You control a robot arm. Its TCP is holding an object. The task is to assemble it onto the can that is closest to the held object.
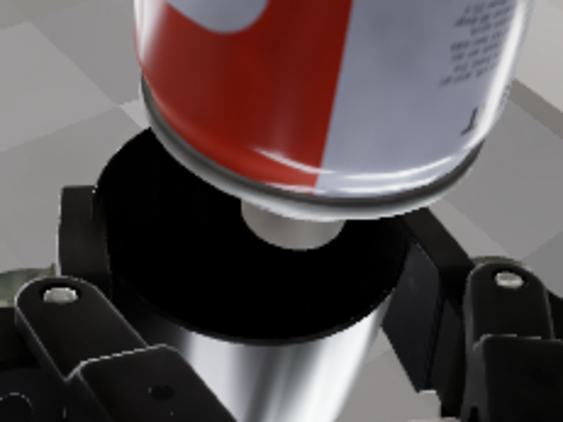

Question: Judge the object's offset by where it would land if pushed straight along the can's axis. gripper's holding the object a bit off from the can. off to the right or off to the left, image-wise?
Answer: to the left
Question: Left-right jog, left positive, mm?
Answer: -6.5 mm
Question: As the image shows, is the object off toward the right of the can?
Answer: No
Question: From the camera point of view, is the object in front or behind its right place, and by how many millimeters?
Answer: Behind, 2.0 mm
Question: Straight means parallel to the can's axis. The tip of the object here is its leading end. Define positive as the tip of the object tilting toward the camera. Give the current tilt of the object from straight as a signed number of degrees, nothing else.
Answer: 2
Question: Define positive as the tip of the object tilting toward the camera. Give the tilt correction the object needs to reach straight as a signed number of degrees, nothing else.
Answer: -2
